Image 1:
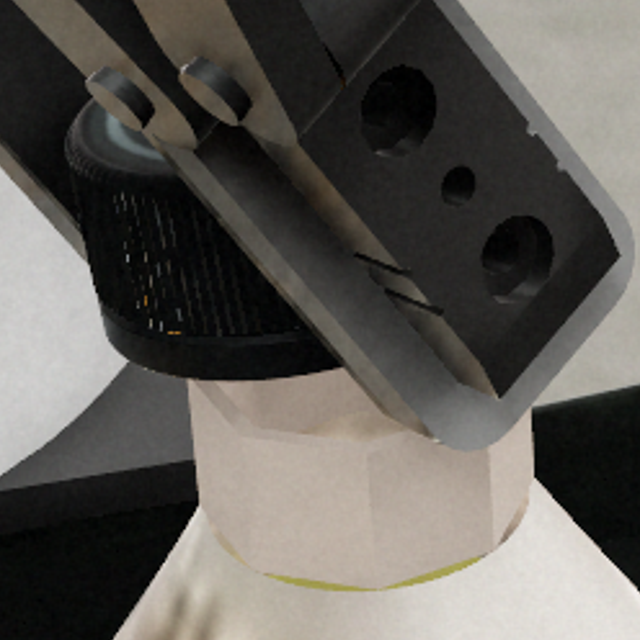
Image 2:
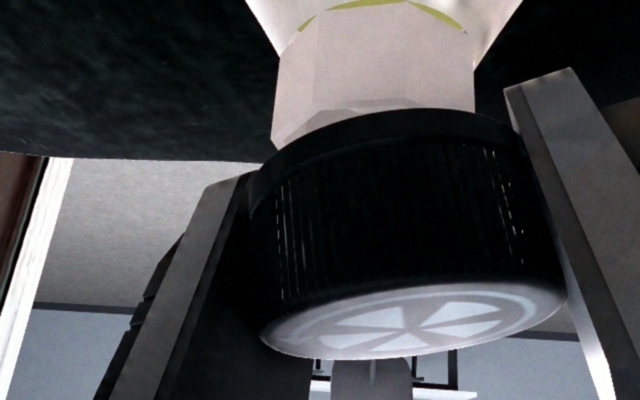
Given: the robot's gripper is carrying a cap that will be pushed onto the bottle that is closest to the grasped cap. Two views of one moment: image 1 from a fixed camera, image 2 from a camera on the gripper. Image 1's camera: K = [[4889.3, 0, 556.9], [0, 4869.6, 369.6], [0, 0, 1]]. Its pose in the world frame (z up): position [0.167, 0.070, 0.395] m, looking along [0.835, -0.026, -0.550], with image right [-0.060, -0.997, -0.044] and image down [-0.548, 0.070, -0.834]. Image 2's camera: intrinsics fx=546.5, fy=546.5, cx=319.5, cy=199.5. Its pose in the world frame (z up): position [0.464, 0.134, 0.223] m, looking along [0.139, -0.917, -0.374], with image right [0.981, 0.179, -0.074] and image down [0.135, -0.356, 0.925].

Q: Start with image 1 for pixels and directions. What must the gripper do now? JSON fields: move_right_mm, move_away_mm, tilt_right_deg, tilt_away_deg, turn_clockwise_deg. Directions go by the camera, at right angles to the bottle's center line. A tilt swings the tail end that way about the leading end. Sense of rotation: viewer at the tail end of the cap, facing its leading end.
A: {"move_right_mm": 3.1, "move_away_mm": -0.9, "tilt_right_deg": 7, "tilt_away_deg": -8, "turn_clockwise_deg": 0}
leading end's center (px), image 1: (309, 287)
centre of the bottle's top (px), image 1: (356, 359)
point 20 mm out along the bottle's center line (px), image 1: (338, 134)
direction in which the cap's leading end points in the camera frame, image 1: [0.17, 0.89, 0.43]
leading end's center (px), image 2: (387, 190)
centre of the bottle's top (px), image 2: (374, 153)
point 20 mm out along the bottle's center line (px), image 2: (367, 313)
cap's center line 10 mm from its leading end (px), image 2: (400, 272)
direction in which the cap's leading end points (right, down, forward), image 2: [-0.09, -0.89, 0.46]
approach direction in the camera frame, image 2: [0.07, -0.92, 0.37]
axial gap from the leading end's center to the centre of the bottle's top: 6.3 mm
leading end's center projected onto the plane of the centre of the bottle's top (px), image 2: (388, 142)
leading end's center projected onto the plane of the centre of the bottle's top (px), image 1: (315, 355)
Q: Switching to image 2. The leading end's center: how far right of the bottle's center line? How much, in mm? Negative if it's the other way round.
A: 1.6
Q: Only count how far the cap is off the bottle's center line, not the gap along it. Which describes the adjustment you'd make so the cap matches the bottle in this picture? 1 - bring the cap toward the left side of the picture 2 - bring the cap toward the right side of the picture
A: 1
